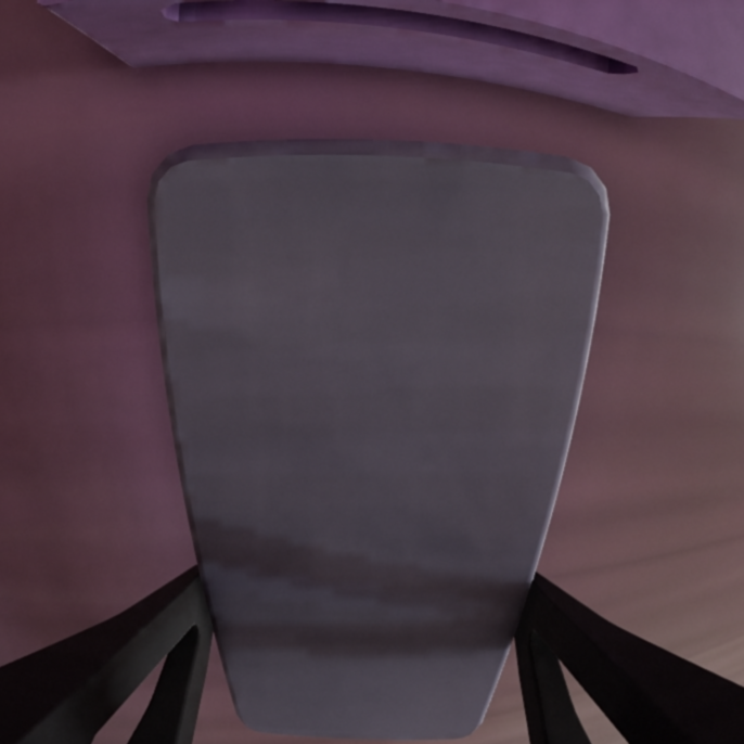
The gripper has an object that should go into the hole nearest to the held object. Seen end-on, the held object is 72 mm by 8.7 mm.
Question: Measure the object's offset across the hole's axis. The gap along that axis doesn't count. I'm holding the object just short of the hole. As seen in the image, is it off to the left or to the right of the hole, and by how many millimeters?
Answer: To the left, 5.3 mm
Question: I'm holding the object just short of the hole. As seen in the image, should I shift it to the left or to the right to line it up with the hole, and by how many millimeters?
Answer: To the right, 5.3 mm
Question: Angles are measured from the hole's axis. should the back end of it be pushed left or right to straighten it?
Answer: left
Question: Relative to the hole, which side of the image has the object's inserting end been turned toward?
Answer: Left
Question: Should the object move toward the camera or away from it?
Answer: toward
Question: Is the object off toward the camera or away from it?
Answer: away
